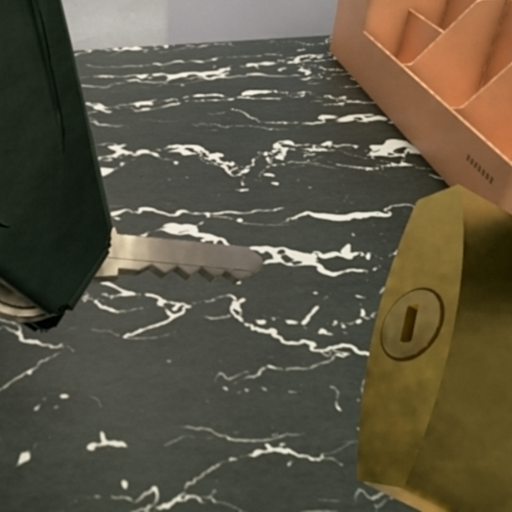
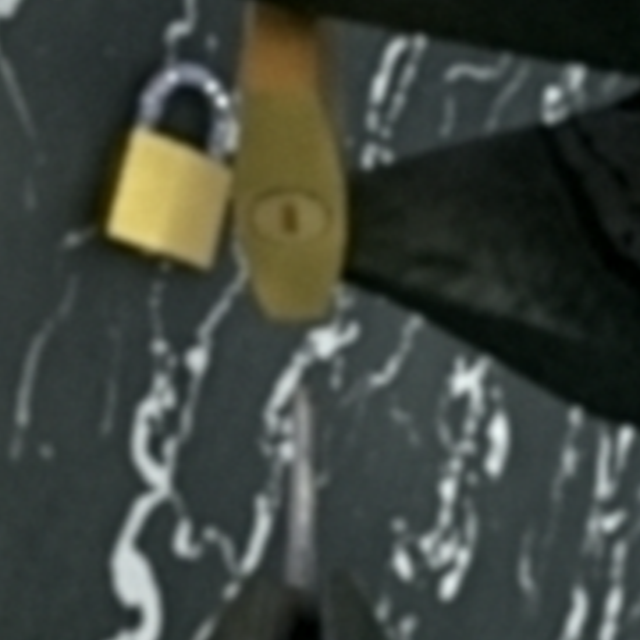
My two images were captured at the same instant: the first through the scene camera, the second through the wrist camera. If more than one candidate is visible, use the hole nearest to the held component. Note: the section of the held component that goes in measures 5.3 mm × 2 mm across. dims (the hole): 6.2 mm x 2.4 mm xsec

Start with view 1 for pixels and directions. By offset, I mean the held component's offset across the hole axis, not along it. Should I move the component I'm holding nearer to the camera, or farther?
I should move it farther.
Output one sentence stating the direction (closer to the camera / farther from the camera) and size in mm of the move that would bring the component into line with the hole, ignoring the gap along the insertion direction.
Move it 3.8 mm farther from the camera.
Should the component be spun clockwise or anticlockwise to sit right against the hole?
clockwise
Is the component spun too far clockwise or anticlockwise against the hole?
anticlockwise
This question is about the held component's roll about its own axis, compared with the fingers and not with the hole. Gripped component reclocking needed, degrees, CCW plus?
-15°
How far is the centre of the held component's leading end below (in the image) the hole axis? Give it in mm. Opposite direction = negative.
2.1
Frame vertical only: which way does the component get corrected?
Toward the top
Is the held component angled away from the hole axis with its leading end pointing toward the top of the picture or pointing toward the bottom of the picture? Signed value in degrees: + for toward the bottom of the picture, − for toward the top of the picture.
-20
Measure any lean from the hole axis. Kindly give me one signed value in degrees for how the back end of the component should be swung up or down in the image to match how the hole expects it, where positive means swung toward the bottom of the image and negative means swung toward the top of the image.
-20°
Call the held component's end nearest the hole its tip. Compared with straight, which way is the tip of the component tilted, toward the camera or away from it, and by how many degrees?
Away from the camera, 9°
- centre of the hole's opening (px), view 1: (409, 323)
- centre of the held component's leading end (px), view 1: (259, 263)
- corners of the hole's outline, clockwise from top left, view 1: (407, 305), (419, 303), (412, 342), (399, 343)
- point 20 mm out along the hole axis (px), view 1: (295, 264)
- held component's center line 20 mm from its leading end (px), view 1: (121, 250)
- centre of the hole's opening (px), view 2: (289, 219)
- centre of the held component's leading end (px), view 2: (303, 387)
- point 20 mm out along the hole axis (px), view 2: (284, 331)
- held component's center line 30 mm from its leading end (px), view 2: (299, 626)
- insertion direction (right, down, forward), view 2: [0.01, -0.79, 0.62]
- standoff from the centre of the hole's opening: 26.4 mm
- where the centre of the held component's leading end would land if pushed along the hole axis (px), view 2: (307, 235)
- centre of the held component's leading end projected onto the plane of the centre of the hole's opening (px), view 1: (418, 344)
